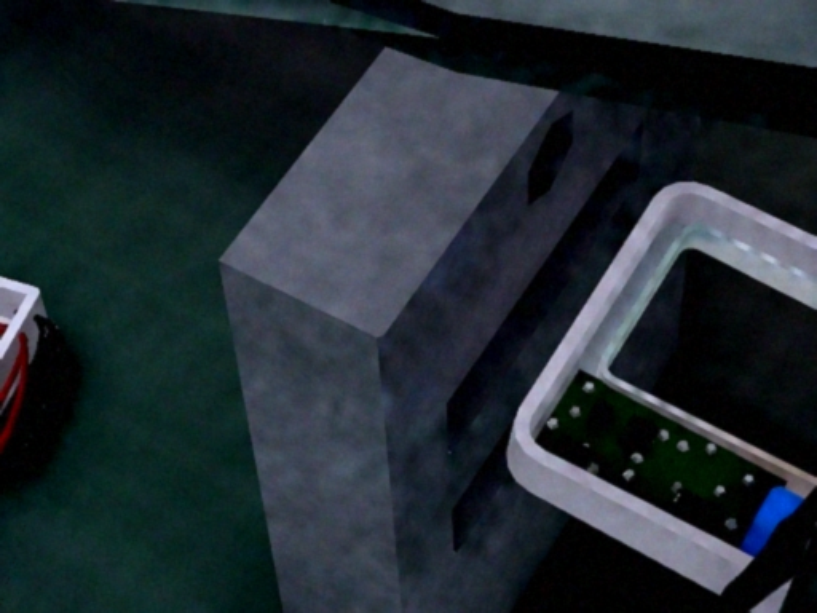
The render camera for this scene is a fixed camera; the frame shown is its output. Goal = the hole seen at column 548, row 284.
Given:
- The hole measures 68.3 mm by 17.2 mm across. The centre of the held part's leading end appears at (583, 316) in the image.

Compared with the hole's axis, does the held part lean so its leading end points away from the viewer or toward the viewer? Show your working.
If it were straight, the held part would be seen about 75° from end-on
It's seen about 82° from end-on
Its back end leans 82 - 75 = 7° away from the viewer, so its leading end points toward the viewer
=> Toward
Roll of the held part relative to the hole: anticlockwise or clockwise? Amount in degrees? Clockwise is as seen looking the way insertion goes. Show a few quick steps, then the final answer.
Across its leading end, its midline runs from (502, 443) to (659, 198)
Matched to the hole, that would run from (502, 446) to (659, 195)
So it's rolled about 2° clockwise
=> 2° clockwise
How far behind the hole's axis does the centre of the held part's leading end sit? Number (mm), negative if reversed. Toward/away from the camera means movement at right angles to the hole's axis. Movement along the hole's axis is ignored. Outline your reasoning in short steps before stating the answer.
Leading end at (583, 316), hole at (548, 284)
Gap along the axis ≈ 11.9 mm
Pushed straight in, it lands at (521, 287)
Its miss has a component of 23.1 px toward the viewer
Scale that way ≈ 1.62 px/mm
Offset = 23.1 / 1.62 = 14.3 mm
=> -14.3
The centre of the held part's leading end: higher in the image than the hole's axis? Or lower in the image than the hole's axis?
Lower
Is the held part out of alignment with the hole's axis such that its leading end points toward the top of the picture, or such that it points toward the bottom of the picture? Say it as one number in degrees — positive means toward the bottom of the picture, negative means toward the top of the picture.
-3
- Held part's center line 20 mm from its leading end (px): (691, 372)
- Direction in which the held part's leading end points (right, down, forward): [-0.87, -0.46, 0.20]
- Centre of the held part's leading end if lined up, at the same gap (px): (608, 312)
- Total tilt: 7°
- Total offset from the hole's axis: 14.4 mm
